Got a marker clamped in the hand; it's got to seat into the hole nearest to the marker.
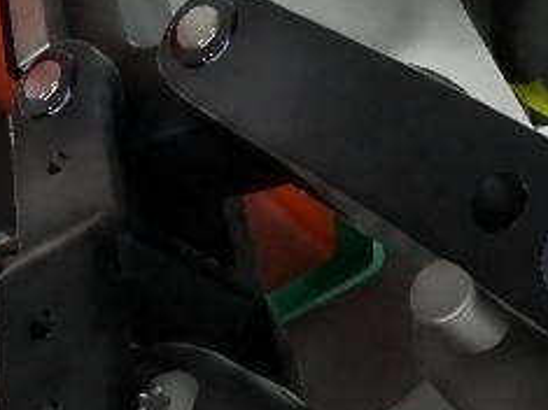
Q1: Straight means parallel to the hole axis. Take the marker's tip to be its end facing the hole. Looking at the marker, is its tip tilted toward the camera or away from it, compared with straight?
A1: toward

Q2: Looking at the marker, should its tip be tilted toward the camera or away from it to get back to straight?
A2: away

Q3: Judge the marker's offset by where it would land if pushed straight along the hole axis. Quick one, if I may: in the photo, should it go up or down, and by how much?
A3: Up, 2.1 mm

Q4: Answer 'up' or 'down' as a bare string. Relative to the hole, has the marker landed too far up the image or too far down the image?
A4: down

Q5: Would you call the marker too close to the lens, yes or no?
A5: No

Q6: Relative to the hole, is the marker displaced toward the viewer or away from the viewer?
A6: Away from the viewer

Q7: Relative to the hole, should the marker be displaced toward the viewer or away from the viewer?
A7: Toward the viewer
